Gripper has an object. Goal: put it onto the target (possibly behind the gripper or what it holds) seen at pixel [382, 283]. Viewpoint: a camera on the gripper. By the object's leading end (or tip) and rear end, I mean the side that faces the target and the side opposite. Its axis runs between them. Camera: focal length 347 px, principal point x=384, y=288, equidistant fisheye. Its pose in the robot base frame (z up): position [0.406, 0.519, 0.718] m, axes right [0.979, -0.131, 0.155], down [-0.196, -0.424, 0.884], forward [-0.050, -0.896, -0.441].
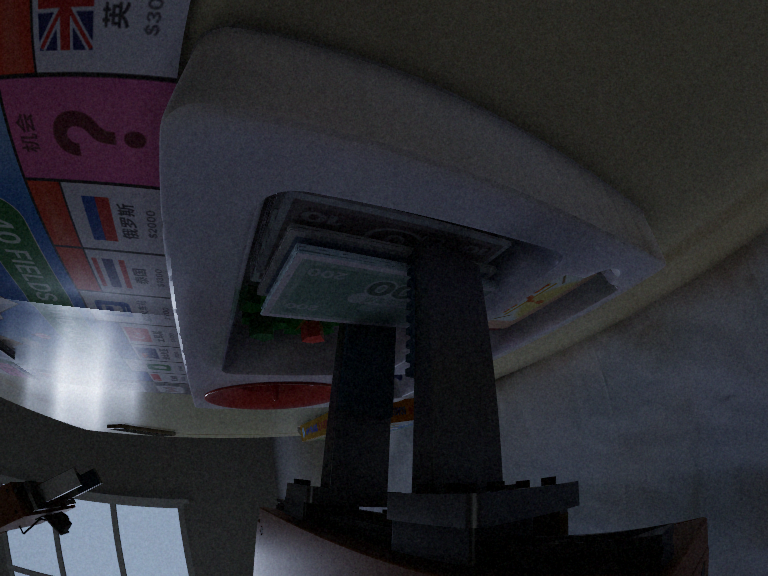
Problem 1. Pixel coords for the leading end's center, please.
x=385, y=294

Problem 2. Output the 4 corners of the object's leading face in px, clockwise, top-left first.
x=297, y=241, x=498, y=281, x=435, y=323, x=260, y=306

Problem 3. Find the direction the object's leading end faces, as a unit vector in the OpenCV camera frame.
[-0.16, -0.88, 0.46]

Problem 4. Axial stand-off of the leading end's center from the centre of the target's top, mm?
3 mm

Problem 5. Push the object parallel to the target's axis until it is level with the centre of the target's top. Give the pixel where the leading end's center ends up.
x=384, y=287

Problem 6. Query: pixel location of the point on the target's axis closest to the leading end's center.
x=383, y=290

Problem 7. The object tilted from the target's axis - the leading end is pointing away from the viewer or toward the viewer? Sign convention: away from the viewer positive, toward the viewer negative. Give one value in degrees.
1

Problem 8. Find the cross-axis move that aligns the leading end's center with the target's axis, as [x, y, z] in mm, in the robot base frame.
[-0.2, 3.4, 0.0]

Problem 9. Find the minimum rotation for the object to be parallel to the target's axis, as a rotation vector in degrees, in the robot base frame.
[1, 0, 0]

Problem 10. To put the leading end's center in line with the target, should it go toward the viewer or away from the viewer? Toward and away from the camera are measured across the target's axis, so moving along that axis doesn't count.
toward

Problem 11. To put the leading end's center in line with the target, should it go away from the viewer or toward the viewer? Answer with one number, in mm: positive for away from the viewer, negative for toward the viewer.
-3

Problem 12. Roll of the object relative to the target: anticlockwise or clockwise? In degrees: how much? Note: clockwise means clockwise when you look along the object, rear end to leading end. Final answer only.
1° clockwise

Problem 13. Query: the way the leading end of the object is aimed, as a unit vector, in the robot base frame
[-0.01, -0.02, -1.00]
